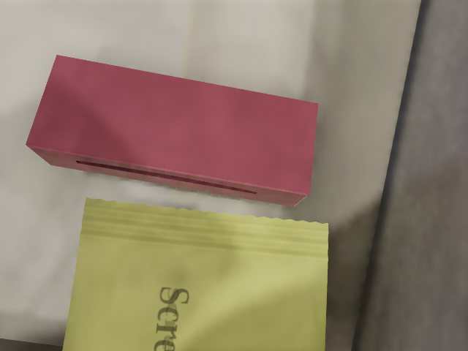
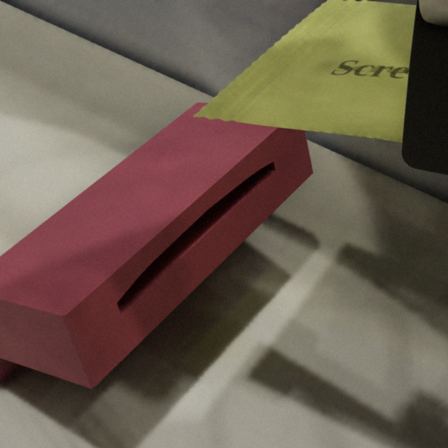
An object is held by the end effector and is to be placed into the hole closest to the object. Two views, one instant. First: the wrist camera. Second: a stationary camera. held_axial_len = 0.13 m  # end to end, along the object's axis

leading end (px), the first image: (210, 209)
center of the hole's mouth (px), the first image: (167, 176)
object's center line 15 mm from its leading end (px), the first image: (202, 274)
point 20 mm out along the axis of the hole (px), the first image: (154, 235)
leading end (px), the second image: (266, 50)
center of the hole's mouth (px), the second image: (201, 226)
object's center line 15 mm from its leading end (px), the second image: (334, 59)
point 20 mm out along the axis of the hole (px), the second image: (275, 237)
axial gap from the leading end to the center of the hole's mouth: 15.6 mm
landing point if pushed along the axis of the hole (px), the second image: (206, 52)
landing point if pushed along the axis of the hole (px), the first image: (220, 149)
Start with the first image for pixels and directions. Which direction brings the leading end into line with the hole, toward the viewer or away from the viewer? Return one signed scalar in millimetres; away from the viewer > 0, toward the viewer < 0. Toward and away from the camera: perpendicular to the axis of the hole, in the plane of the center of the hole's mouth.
36.0
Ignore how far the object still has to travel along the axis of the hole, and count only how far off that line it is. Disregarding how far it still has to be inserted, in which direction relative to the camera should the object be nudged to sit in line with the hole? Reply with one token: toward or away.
away
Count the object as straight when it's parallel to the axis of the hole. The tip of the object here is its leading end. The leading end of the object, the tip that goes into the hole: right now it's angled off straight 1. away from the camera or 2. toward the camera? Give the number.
2
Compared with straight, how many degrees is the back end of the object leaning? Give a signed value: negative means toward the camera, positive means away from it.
+9°
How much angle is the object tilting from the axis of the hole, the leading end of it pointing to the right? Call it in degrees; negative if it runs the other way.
-4
